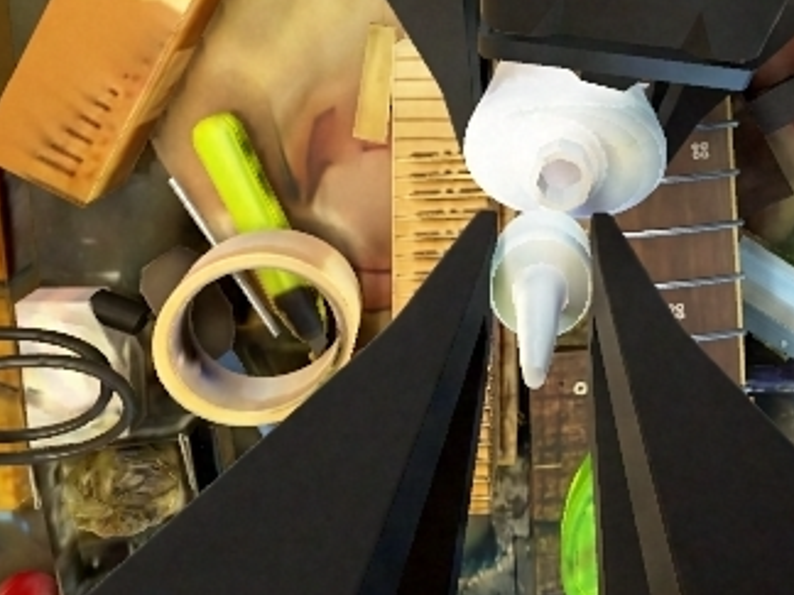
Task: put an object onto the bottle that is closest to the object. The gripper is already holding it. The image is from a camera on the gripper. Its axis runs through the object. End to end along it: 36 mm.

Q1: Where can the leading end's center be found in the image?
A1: (543, 259)
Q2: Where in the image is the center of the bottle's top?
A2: (561, 181)
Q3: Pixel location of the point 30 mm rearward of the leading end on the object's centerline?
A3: (536, 352)
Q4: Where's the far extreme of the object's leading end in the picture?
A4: (538, 309)
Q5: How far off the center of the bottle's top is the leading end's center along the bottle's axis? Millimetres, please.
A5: 18.3 mm
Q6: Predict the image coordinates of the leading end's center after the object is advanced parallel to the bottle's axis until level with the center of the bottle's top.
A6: (547, 211)
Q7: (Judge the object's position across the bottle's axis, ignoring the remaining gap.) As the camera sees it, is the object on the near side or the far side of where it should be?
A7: the far side
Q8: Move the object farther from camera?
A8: No
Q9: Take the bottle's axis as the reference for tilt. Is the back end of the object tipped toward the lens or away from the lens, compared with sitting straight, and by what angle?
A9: Toward the lens, 8°
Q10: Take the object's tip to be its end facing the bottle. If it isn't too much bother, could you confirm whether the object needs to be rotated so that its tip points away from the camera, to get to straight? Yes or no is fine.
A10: No
